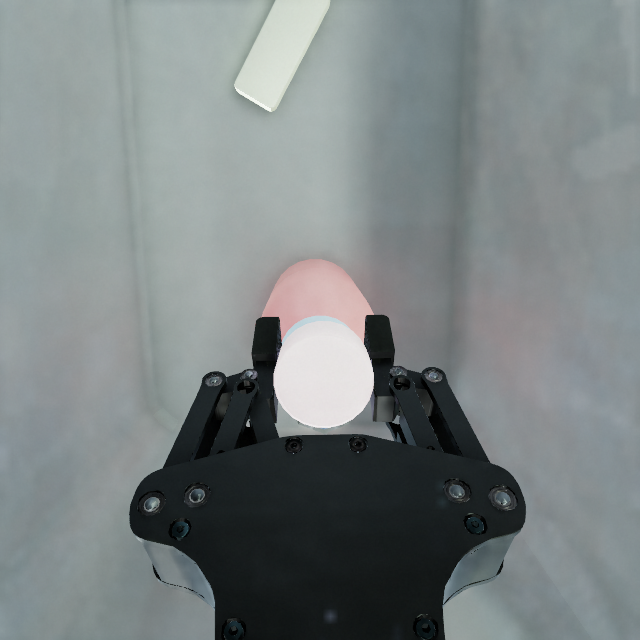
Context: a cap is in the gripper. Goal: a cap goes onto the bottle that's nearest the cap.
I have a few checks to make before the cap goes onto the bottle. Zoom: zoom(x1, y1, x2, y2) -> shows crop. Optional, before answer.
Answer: zoom(200, 240, 410, 450)
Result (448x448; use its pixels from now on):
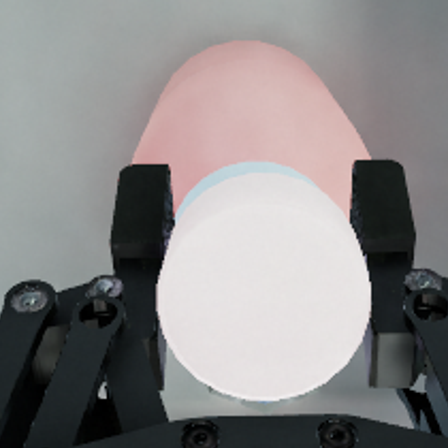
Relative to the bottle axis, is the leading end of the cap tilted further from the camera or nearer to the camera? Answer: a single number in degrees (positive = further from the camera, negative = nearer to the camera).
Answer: 0
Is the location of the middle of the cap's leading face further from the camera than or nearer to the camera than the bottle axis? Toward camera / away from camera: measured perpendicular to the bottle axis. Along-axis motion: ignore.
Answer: Nearer
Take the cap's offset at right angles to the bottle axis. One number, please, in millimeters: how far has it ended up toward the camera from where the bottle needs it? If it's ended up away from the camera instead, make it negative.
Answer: +13 mm
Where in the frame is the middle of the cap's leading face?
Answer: (263, 268)
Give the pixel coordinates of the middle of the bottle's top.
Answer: (264, 340)
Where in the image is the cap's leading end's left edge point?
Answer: (165, 277)
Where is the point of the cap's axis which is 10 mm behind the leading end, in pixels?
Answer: (263, 288)
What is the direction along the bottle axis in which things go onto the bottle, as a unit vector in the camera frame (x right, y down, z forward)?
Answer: [-0.03, -0.20, 0.98]
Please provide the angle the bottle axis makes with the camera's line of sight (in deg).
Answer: 20
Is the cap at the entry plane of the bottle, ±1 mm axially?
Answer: No
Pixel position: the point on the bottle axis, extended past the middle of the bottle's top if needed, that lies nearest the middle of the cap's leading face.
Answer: (265, 348)
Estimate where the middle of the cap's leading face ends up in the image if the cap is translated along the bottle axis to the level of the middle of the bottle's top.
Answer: (262, 262)
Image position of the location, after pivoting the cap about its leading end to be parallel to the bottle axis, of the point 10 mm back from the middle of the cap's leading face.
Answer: (265, 288)
